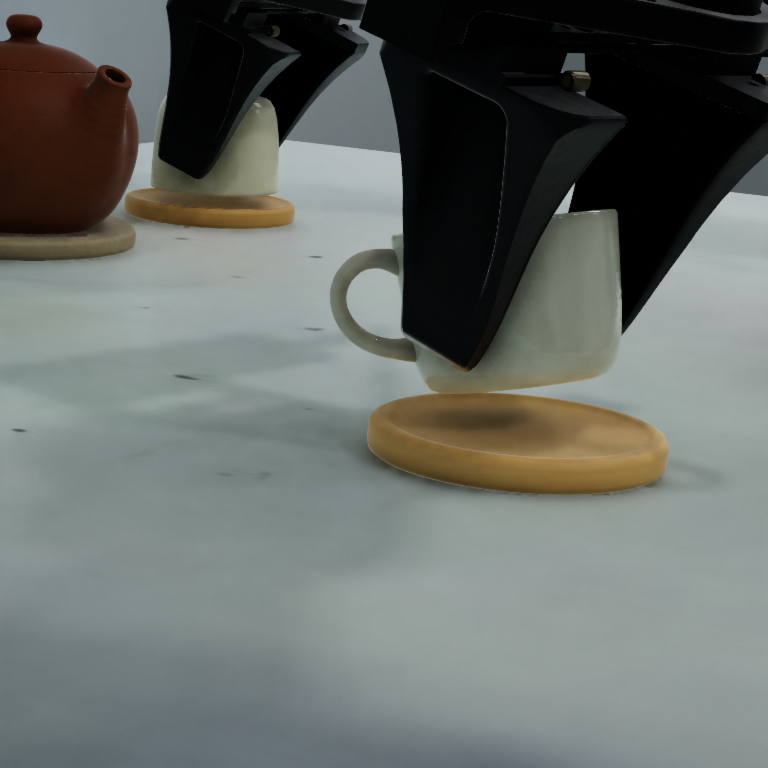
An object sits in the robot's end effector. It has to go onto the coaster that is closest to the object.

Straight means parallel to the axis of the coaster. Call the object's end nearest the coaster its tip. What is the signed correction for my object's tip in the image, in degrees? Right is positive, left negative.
-10°
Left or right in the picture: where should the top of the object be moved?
Right
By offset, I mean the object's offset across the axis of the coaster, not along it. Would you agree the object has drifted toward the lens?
No
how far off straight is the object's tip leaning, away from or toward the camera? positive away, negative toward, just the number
-8°
